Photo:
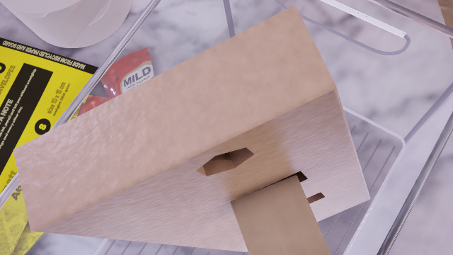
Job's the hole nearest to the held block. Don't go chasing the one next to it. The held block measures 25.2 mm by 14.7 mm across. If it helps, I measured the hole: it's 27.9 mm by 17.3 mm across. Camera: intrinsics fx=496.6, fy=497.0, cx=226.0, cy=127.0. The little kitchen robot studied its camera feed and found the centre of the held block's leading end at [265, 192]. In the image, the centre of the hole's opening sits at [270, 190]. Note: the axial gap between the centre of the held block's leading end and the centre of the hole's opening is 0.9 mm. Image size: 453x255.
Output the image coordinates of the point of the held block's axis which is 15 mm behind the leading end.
[280, 231]

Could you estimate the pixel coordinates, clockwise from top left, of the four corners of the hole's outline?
[229, 202], [300, 170], [308, 178], [243, 207]

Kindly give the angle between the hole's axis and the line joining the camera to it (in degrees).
78

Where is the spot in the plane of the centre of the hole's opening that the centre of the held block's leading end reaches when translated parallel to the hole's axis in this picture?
[264, 189]

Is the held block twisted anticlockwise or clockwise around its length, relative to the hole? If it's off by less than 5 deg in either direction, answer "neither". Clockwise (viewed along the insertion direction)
Clockwise

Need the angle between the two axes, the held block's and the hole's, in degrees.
0
